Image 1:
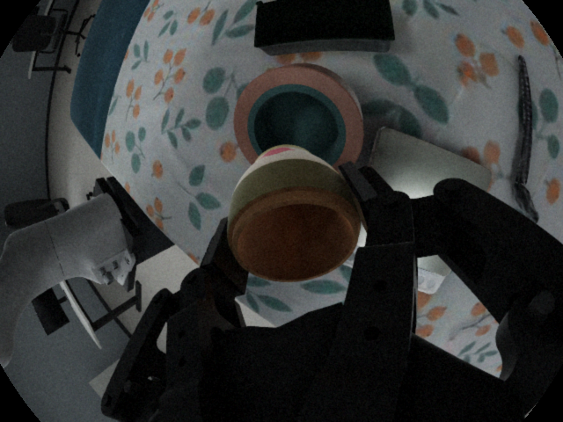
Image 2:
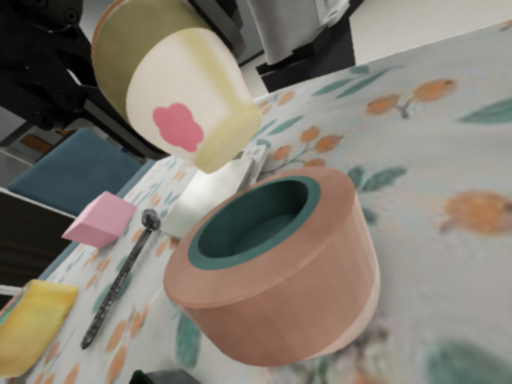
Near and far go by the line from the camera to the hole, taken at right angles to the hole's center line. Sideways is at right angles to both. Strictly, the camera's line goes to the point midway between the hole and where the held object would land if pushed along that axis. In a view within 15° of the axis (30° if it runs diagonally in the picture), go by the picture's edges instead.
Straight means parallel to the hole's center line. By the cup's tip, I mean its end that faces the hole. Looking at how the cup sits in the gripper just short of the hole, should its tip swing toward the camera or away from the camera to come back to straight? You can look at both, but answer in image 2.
Its tip should swing 14° away from the camera.

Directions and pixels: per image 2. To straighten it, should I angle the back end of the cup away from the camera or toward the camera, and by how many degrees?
Toward the camera, 14 degrees

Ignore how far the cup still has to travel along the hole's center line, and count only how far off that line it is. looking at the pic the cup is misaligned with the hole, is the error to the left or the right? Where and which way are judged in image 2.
to the right

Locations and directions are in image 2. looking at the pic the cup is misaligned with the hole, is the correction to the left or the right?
to the left

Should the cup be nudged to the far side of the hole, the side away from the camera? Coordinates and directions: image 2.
No

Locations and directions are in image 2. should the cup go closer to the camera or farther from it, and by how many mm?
closer to the camera, 11.3 mm

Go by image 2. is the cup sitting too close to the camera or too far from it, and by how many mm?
too far from the camera, 11.3 mm

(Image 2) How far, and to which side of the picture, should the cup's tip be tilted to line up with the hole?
15° to the left

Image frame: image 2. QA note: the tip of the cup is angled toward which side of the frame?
Right
